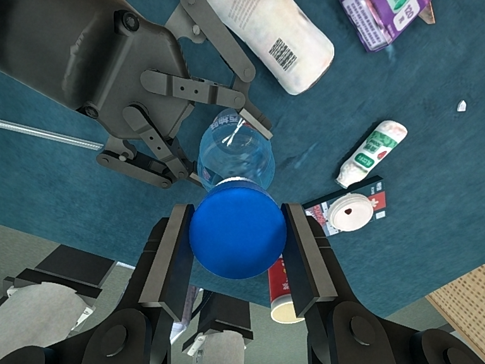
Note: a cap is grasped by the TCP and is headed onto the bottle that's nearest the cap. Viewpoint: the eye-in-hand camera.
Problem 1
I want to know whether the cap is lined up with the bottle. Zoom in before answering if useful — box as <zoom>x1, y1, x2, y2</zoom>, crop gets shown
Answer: <zoom>150, 150, 290, 290</zoom>
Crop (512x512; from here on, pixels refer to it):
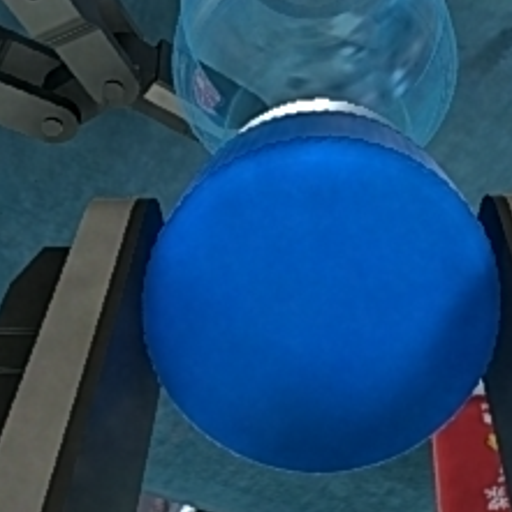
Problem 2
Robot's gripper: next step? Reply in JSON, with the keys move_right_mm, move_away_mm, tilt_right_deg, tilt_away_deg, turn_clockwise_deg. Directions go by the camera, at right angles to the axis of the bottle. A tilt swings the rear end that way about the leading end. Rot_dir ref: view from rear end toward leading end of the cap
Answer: {"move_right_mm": 0.1, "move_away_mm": 0.2, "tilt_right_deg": -1, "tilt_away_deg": 19, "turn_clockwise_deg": 0}
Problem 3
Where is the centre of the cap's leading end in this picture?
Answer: (320, 250)
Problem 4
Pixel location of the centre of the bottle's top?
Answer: (320, 192)
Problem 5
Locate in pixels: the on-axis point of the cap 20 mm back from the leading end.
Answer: (324, 317)
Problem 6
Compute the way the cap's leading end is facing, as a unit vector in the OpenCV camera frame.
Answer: [-0.05, -0.16, 0.99]
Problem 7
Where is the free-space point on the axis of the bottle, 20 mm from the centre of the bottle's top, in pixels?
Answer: (322, 278)
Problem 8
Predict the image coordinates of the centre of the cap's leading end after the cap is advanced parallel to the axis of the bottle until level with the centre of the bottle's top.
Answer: (319, 191)
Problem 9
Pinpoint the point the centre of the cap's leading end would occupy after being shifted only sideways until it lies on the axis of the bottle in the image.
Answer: (321, 251)
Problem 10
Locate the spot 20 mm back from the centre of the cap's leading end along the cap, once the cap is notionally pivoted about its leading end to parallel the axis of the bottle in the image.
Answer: (323, 366)
